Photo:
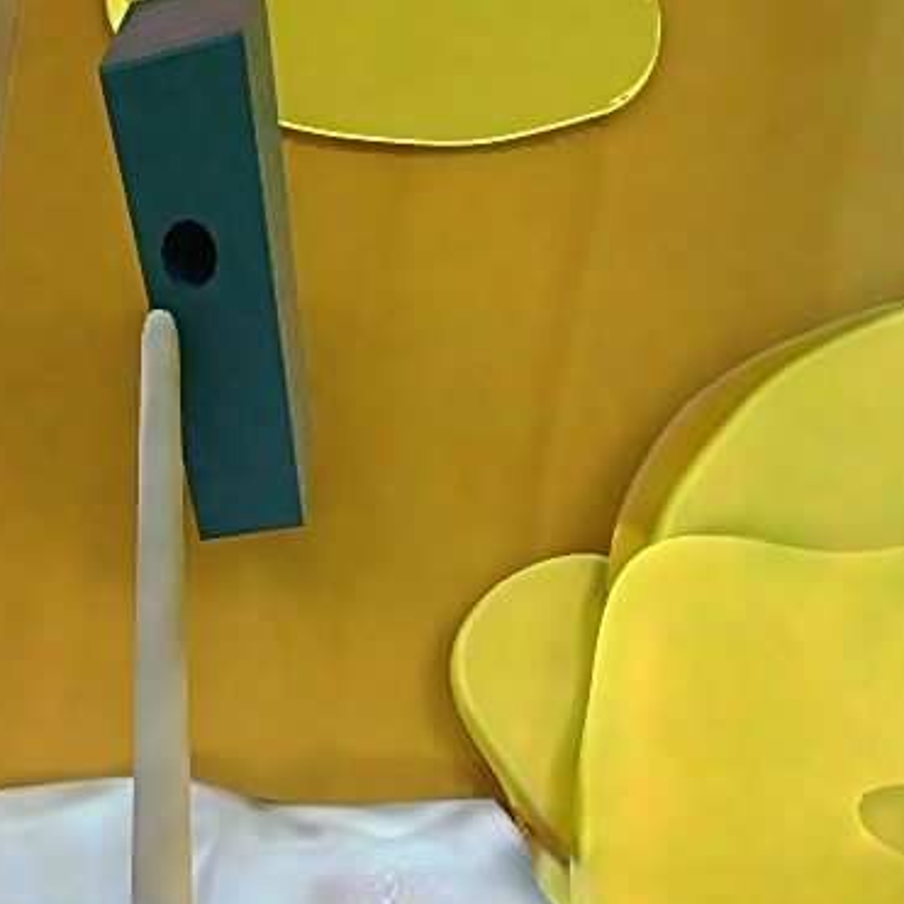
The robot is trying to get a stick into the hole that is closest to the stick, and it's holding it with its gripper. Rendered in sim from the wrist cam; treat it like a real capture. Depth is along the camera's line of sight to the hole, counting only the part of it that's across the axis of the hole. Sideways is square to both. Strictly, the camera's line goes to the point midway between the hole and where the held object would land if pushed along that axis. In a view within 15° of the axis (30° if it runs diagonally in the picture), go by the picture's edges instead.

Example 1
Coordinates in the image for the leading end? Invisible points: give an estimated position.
(160,319)
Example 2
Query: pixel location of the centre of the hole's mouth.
(189,255)
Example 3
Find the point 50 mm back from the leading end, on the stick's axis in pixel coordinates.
(160,624)
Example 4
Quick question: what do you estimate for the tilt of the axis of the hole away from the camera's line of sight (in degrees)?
20°
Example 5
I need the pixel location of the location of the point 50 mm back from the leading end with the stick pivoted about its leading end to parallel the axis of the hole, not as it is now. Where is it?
(99,530)
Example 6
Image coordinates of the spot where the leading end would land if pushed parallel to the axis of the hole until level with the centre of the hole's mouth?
(166,298)
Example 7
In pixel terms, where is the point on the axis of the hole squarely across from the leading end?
(183,276)
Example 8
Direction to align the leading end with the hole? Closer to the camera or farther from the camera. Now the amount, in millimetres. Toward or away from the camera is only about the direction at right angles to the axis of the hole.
closer, 5.8 mm
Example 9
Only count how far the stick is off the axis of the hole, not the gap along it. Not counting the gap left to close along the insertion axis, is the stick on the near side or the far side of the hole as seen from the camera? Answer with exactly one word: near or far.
far
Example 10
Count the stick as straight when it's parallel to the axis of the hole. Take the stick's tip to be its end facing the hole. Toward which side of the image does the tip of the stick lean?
Left
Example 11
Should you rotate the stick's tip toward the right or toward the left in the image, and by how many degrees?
Toward the right, 11°
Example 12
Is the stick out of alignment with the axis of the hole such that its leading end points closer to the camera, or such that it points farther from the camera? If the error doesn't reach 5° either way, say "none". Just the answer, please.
closer
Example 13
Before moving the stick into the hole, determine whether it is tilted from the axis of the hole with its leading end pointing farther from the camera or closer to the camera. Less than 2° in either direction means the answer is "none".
closer
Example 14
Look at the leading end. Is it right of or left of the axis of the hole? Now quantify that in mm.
left, 1.3 mm
